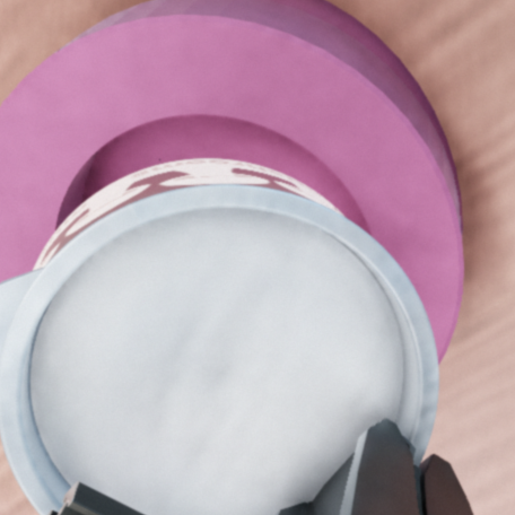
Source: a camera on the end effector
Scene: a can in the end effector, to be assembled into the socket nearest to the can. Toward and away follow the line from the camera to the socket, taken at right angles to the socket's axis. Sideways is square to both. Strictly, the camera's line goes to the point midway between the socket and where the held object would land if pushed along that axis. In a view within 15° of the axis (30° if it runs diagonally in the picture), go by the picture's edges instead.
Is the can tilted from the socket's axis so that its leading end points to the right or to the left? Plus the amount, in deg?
left, 9 degrees
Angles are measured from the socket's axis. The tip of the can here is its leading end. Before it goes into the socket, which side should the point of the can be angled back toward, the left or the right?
It should be angled back toward the right.
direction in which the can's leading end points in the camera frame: [-0.26, -0.35, 0.90]
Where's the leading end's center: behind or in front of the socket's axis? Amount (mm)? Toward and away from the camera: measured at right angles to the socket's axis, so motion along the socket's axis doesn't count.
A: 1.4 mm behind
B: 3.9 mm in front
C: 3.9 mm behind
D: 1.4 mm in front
B
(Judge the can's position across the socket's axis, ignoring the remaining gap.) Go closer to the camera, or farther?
Farther.
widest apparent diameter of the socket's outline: 330 px
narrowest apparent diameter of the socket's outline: 286 px
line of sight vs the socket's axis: 27 degrees
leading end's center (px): (214, 340)
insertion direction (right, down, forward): [0.00, -0.52, 0.85]
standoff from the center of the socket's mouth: 33.0 mm
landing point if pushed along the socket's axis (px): (242, 266)
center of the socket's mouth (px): (217, 274)
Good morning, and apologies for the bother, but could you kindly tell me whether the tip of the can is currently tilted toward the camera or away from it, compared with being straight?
Away
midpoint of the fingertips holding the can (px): (376, 473)
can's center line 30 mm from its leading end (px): (227, 398)
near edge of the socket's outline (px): (275, 130)
